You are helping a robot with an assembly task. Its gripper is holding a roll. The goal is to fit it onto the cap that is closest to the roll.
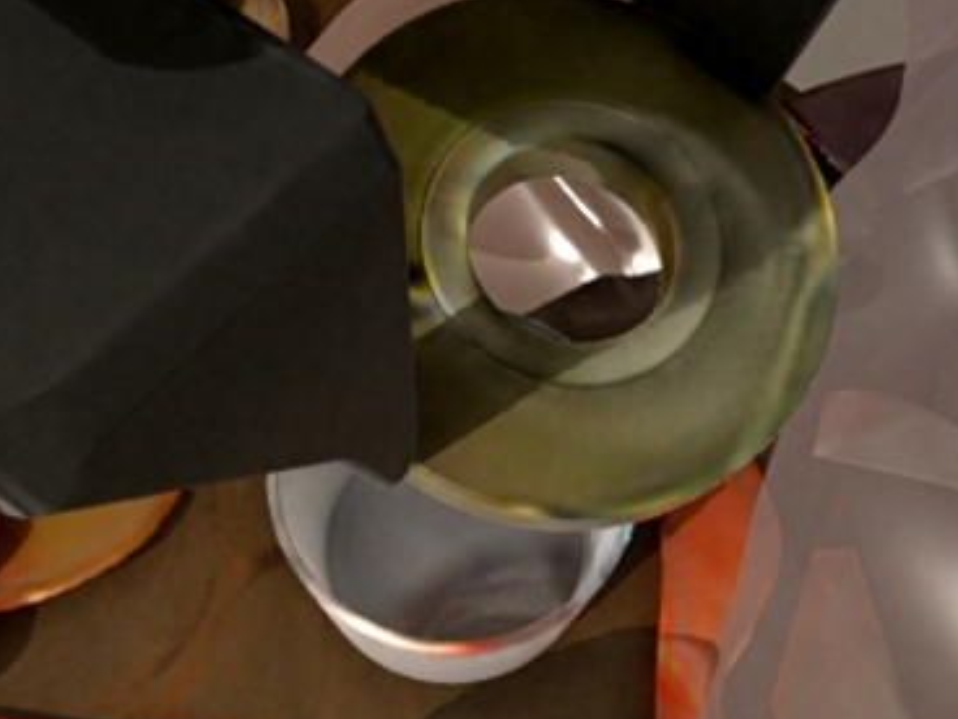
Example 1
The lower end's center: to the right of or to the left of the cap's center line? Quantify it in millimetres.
right, 8.8 mm
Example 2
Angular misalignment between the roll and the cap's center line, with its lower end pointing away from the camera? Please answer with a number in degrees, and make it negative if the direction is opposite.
7
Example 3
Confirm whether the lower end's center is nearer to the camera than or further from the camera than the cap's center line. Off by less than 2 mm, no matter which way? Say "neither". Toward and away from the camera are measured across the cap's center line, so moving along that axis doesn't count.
further
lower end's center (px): (562, 272)
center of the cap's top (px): (458, 468)
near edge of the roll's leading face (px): (529, 529)
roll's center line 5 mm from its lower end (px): (568, 255)
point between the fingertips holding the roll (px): (547, 250)
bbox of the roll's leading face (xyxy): [290, 34, 809, 531]
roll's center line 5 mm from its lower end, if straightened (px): (566, 250)
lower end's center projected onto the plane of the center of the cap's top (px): (549, 339)
